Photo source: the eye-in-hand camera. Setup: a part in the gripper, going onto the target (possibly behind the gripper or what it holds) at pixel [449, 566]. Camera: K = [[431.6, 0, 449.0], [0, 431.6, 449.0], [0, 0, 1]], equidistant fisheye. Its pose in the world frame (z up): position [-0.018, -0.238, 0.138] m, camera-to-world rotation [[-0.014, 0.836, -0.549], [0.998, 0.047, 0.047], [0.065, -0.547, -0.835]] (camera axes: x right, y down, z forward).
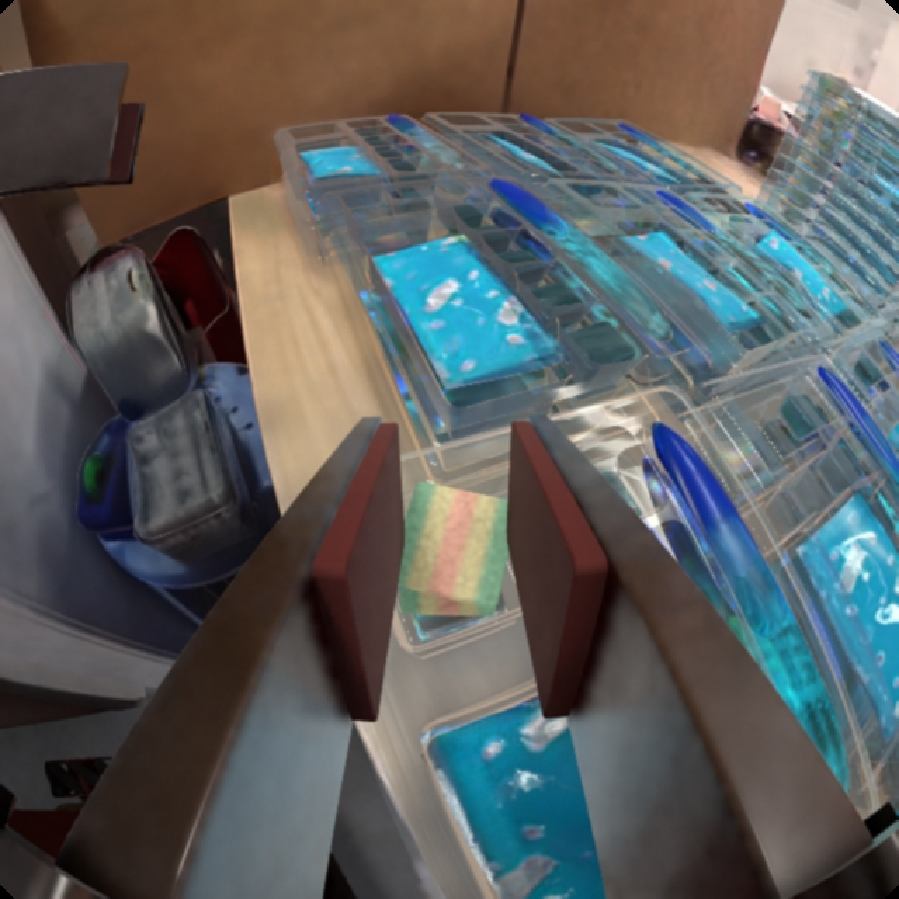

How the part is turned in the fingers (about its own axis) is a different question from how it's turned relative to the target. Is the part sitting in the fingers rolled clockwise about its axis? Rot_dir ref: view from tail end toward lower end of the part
yes
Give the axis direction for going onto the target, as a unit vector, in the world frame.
[0.00, 0.00, -1.00]
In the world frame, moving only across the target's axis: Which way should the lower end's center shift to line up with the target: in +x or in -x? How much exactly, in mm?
0 mm
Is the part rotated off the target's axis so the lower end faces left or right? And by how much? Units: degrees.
right, 3.9°
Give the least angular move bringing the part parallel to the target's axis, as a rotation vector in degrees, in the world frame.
[-4, 0, 0]
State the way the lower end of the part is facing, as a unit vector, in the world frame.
[0.00, 0.07, -1.00]
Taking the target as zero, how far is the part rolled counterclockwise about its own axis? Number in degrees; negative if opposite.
-13.4
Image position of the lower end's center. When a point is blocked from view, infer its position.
(454, 544)
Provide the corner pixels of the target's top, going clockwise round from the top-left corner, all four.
(405, 520), (494, 523), (497, 614), (399, 612)
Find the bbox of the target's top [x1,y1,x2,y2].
[399, 520, 497, 614]
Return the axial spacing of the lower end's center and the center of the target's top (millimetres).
15 mm
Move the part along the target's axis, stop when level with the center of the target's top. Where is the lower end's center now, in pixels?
(449, 567)
